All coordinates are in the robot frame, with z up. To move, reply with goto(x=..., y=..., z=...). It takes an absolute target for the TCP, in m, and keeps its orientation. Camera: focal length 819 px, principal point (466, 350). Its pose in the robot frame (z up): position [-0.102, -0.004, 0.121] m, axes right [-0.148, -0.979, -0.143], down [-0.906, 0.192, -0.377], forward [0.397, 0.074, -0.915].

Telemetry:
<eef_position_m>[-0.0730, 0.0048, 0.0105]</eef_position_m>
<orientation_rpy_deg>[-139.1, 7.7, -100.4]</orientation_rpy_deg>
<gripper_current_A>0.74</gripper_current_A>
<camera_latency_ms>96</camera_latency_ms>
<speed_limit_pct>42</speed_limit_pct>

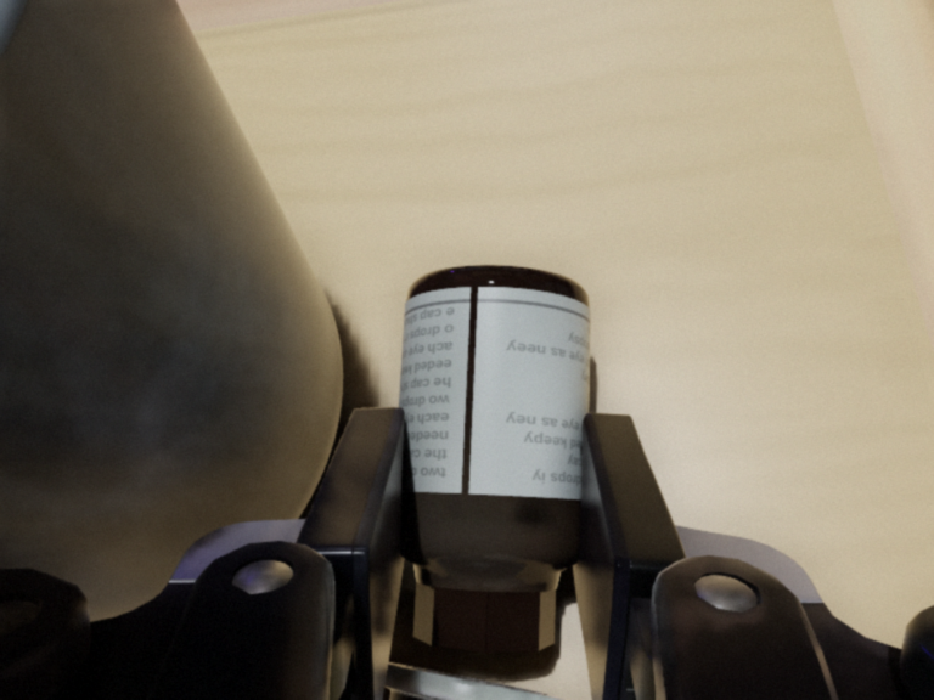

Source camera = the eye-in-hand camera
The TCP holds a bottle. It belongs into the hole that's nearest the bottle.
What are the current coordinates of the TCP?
[-0.0730, 0.0048, 0.0105]
